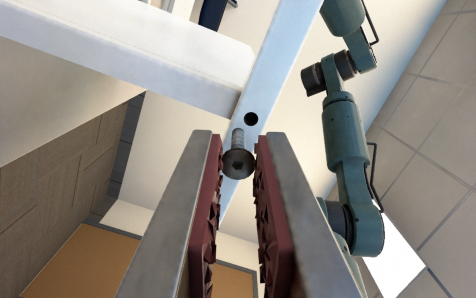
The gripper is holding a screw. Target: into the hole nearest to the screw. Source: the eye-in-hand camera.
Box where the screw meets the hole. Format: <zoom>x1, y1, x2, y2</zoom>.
<zoom>190, 80, 290, 180</zoom>
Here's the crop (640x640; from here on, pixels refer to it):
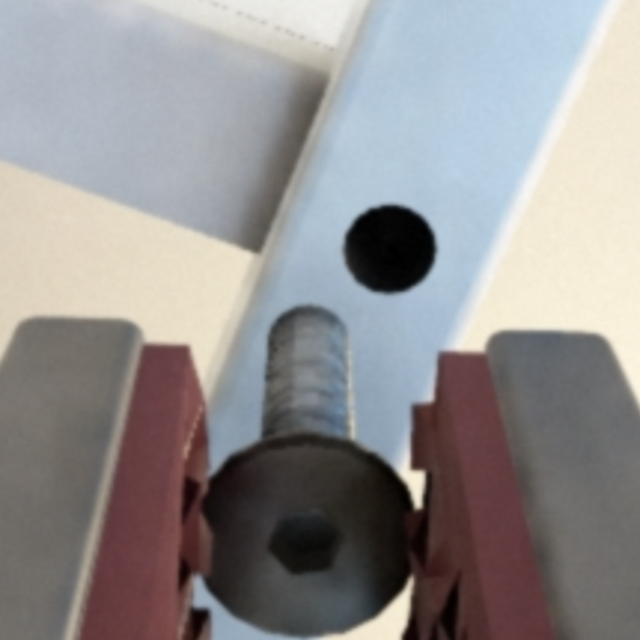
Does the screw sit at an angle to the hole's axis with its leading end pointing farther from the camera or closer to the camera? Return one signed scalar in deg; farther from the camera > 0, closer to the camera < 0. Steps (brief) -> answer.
Leading end at (308, 339)
20 mm back along its center line: (306, 486)
If it were straight, that would be at (299, 488)
The difference has a component of 2.4 px closer to the camera
At about 18.7 px/mm, that's 2.4 / 18.7 = 0.1 mm
Its rear end leans asin(0.1 / 20) = 0° that way
Answer: 0
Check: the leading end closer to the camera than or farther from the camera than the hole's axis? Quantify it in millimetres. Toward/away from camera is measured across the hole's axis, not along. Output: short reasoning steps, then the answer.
Leading end at (308, 339), hole at (389, 249)
Gap along the axis ≈ 17.7 mm
Pushed straight in, it lands at (314, 247)
Its miss has a component of 3.0 px closer to the camera
Scale that way ≈ 13.94 px/mm
Offset = 3.0 / 13.94 = 0.2 mm
Answer: Closer, 0.2 mm
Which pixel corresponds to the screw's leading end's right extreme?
(349, 339)
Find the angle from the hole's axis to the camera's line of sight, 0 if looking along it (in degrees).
18 degrees
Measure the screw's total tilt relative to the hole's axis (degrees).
1 degree
